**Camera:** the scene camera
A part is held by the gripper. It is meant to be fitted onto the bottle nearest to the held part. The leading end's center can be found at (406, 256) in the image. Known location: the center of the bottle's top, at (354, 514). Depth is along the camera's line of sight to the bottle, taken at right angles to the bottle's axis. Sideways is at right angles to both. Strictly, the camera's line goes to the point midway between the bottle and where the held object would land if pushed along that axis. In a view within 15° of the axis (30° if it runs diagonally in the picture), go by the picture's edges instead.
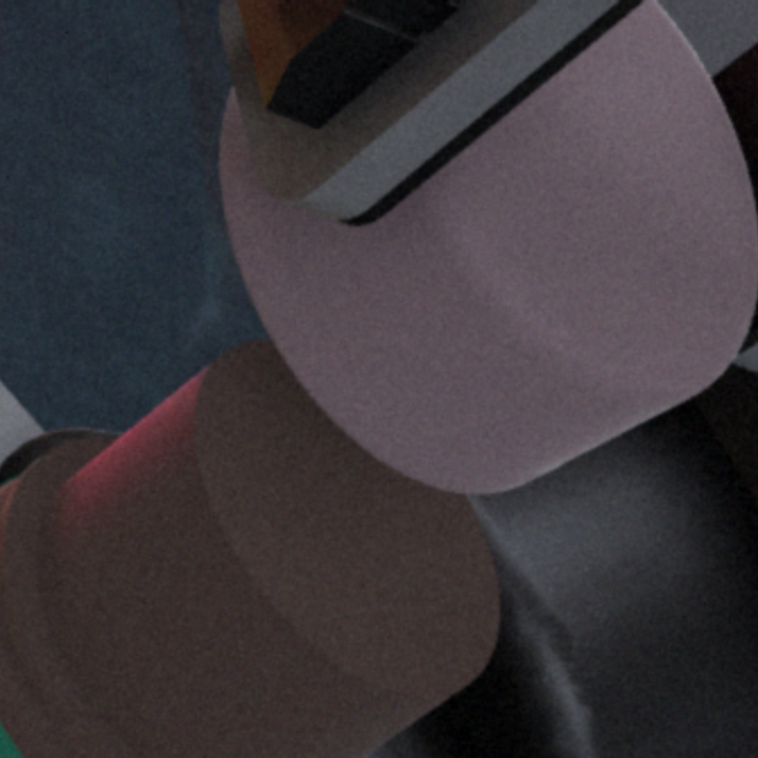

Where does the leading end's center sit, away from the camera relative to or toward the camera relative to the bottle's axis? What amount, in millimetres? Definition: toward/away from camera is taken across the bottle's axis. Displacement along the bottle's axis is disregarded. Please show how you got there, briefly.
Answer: Leading end at (406, 256), bottle at (354, 514)
Gap along the axis ≈ 11.2 mm
Pushed straight on, it lands at (311, 333)
Its miss has a component of 77.3 px away from the camera
Scale that way ≈ 7.07 px/mm
Offset = 77.3 / 7.07 = 10.9 mm
Answer: Away, 10.9 mm

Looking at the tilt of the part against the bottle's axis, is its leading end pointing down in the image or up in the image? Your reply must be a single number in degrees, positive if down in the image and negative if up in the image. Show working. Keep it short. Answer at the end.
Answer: Leading end at (406, 256)
20 mm back along its center line: (596, 149)
If it were straight, that would be at (588, 109)
The difference has a component of 37.8 px down in the image
At about 13.7 px/mm, that's 37.8 / 13.7 = 2.8 mm
Its tail end leans asin(2.8 / 20) = 8° that way, so its leading end points up in the image
Answer: -8

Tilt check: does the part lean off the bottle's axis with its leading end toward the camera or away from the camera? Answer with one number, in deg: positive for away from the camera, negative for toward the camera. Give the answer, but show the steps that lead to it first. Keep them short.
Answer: If it were straight, the part would be seen about 59° from end-on
It's seen about 53° from end-on
Its tail end leans 59 - 53 = 6° toward the camera, so its leading end points away from the camera
Answer: 6

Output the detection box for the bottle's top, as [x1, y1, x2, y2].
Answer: [198, 339, 504, 693]

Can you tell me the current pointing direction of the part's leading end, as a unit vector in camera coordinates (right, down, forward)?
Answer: [-0.70, 0.28, 0.66]

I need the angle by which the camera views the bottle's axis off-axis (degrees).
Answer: 56°
